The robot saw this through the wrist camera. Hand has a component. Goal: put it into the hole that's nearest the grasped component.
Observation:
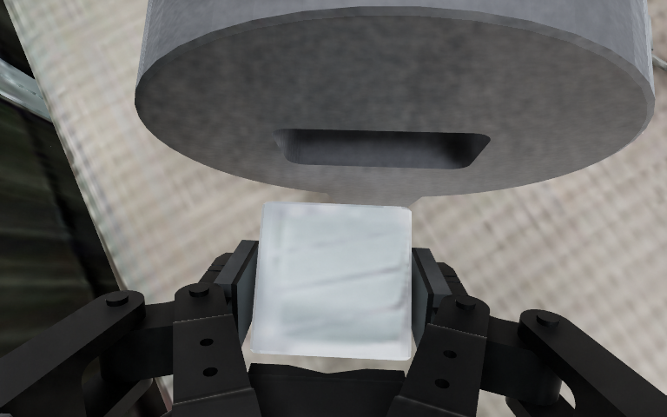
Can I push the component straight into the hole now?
Not yet. Swing the component's tail end 3.0 degrees further from the camera, pivoting on its leading end. Roll it 3.7 degrees anticlockwise, as seen from its tail end. Move the component 12.2 mm to the right and 36.4 mm nearer to the camera. Then guide it straight in.
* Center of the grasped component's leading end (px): (336,211)
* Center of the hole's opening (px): (377,151)
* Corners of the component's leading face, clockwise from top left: (260,199), (414,205), (402,222), (272,216)
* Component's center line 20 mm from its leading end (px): (334,266)
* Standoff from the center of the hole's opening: 11.9 mm
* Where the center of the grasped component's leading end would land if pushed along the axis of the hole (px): (338,180)
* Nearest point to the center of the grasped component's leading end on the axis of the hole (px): (376,191)
